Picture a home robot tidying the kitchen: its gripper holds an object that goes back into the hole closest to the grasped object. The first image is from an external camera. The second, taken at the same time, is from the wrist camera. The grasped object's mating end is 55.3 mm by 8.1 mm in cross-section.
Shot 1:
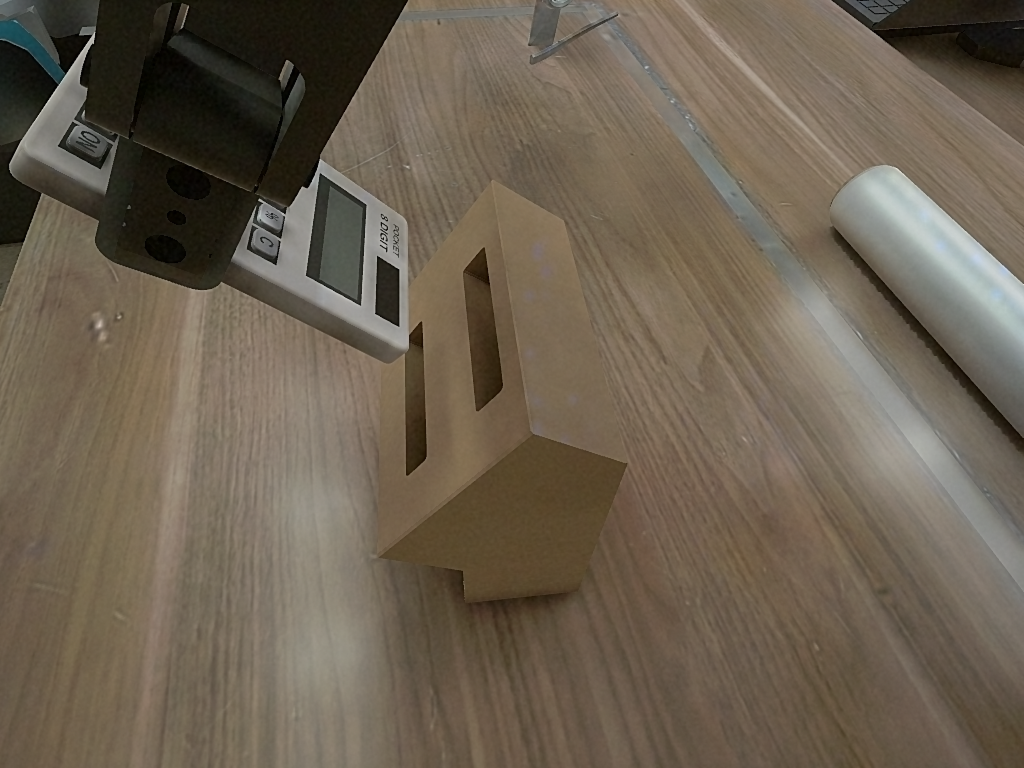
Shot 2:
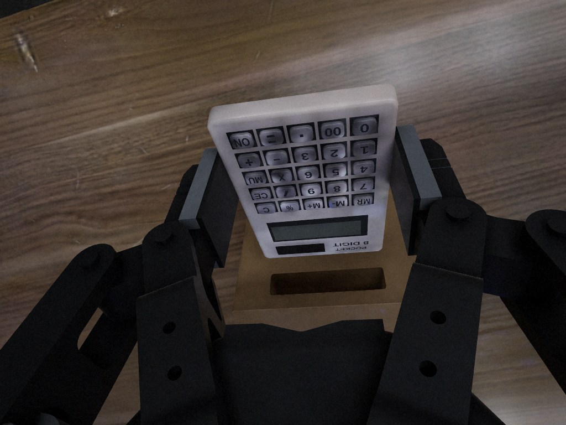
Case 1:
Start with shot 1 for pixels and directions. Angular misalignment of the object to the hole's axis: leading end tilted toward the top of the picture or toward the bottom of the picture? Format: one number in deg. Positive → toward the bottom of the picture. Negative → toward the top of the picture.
+8
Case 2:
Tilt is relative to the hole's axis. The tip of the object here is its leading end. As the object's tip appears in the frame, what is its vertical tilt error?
Tip tilted down
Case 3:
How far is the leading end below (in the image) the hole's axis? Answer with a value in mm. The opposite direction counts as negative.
-0.5
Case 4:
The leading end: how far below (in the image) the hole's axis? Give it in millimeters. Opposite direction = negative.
-0.5
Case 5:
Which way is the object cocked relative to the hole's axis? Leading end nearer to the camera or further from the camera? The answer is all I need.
further
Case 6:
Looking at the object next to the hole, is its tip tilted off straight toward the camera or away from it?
Its tip is tilted off away from the camera.
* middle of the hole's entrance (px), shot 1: [480, 323]
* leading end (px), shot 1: [401, 288]
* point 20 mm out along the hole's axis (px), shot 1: [425, 299]
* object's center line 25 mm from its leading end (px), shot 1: [326, 241]
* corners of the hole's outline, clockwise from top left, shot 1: [484, 244], [503, 388], [476, 413], [462, 271]
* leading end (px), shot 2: [322, 248]
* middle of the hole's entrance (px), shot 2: [326, 281]
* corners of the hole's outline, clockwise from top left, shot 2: [271, 274], [382, 267], [386, 289], [269, 295]
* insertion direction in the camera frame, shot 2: [0.17, 0.70, 0.69]
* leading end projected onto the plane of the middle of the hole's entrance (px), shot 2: [326, 281]
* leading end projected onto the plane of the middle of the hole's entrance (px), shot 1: [481, 321]
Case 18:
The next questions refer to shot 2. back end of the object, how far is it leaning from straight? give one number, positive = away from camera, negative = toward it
-11°
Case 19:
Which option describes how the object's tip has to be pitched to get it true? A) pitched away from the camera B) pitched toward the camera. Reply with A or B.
B
